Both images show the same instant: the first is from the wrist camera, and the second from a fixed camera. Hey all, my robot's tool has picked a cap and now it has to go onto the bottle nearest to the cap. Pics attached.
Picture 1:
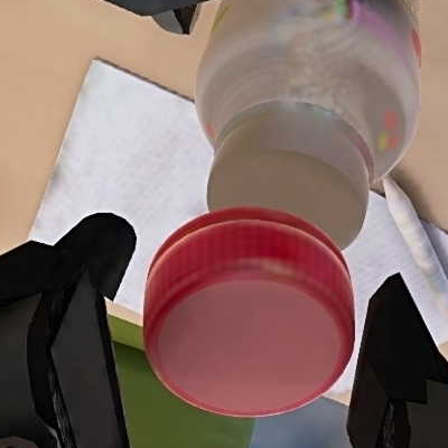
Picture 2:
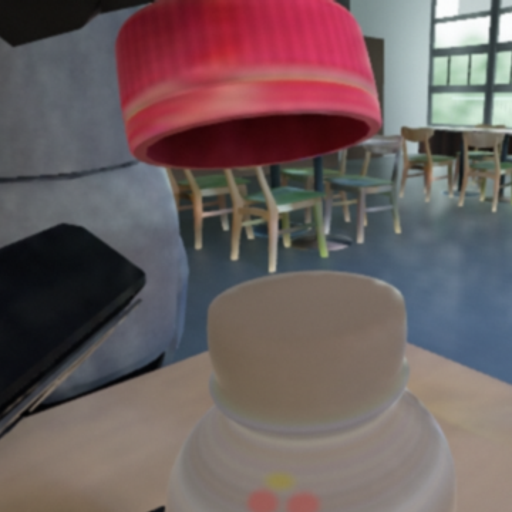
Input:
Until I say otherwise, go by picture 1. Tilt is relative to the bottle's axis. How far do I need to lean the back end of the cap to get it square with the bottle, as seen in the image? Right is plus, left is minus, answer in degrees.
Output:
-8°
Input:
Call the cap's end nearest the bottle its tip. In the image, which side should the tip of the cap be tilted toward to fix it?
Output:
Right
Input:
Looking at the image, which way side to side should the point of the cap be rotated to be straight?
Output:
Right
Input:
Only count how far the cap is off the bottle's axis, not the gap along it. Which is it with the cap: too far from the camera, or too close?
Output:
Too close to the camera, 5.2 mm.
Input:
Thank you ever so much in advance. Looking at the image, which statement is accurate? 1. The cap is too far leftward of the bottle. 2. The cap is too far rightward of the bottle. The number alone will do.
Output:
1
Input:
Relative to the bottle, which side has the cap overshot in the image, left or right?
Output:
Left
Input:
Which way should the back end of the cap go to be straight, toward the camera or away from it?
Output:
Away from the camera, by 15°.
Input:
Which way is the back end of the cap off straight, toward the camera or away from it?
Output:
Toward the camera, by 15°.
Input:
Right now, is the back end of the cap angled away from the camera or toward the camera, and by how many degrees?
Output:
Toward the camera, 15 degrees
